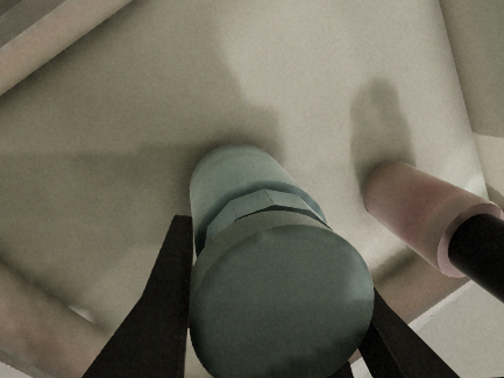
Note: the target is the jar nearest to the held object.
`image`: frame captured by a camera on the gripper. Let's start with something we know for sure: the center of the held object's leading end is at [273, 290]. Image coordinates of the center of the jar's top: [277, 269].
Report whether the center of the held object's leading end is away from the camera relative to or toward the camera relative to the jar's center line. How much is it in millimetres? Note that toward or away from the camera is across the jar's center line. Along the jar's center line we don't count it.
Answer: away, 2.1 mm
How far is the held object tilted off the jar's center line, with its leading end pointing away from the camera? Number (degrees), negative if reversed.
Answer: 7.1
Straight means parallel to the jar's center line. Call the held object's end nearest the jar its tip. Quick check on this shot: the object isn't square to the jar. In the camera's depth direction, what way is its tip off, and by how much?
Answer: Away from the camera, 7.1°
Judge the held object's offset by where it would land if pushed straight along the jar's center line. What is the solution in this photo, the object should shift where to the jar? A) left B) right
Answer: B
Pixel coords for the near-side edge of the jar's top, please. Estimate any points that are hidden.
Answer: [251, 211]
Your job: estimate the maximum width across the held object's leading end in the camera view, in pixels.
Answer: 166 px
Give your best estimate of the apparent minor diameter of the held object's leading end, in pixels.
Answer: 144 px
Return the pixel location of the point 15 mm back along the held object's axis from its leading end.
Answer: [290, 317]
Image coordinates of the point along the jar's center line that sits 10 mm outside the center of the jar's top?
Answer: [287, 289]
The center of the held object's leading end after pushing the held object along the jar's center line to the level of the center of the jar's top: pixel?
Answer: [269, 280]
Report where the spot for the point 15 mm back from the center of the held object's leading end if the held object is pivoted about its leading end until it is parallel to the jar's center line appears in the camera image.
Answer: [289, 326]
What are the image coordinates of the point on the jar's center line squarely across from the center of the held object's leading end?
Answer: [281, 279]
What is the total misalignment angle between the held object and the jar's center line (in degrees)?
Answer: 8.2°
